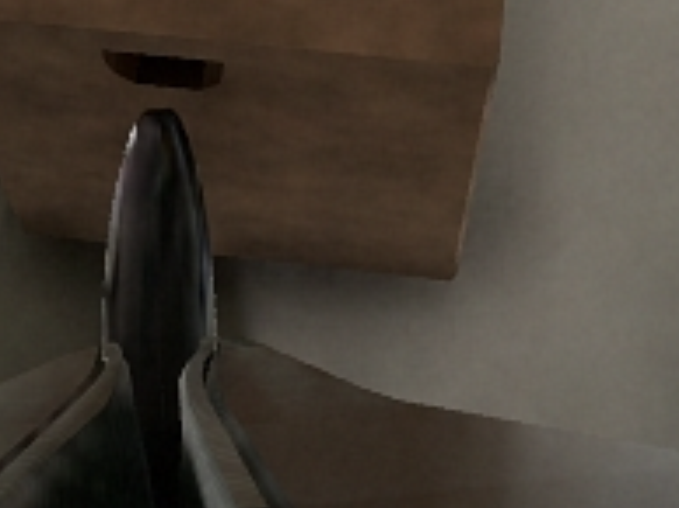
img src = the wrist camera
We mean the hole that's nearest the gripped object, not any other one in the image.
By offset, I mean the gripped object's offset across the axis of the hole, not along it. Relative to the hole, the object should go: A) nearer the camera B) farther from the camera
A

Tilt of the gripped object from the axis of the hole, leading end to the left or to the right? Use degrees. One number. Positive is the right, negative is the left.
-7

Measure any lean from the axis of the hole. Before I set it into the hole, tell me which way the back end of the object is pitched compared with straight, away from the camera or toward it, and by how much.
Toward the camera by 15°

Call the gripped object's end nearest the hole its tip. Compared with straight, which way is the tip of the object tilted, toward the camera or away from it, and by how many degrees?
Away from the camera, 15°

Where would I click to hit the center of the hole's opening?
(165, 71)

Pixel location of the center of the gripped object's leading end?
(160, 124)

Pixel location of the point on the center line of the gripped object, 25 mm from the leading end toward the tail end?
(160, 443)

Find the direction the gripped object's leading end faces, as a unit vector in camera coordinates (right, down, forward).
[-0.01, -0.79, 0.61]

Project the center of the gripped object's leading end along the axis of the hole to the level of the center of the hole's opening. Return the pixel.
(166, 90)

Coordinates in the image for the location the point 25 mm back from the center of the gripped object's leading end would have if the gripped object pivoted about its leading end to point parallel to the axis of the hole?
(105, 471)
